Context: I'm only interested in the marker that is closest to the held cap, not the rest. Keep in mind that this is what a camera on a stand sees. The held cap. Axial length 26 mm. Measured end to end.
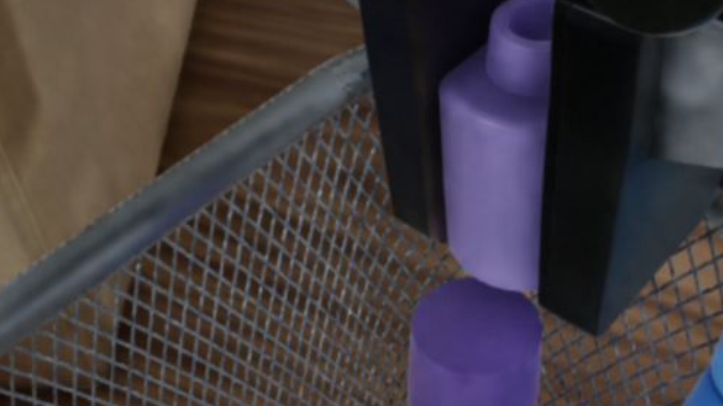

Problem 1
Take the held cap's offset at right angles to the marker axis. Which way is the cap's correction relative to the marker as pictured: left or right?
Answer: Left

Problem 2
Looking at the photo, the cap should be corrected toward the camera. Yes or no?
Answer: Yes
